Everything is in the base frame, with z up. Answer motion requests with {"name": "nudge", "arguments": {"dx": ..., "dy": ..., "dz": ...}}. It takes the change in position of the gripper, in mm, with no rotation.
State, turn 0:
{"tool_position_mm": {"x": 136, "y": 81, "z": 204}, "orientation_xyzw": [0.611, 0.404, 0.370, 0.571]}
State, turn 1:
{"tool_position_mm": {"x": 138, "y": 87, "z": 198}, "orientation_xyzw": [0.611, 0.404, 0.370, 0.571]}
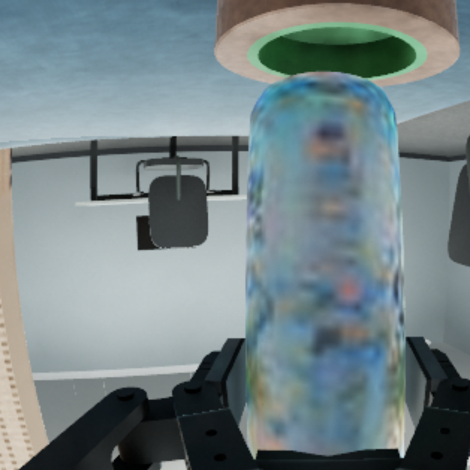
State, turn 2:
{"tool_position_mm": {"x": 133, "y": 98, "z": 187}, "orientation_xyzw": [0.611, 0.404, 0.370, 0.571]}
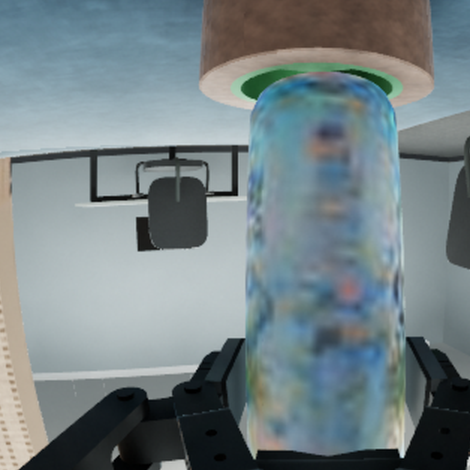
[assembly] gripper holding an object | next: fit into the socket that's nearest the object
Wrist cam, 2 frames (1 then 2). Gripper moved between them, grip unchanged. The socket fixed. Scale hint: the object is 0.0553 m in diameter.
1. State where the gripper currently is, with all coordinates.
{"x": 133, "y": 98, "z": 187}
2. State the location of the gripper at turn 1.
{"x": 138, "y": 87, "z": 198}
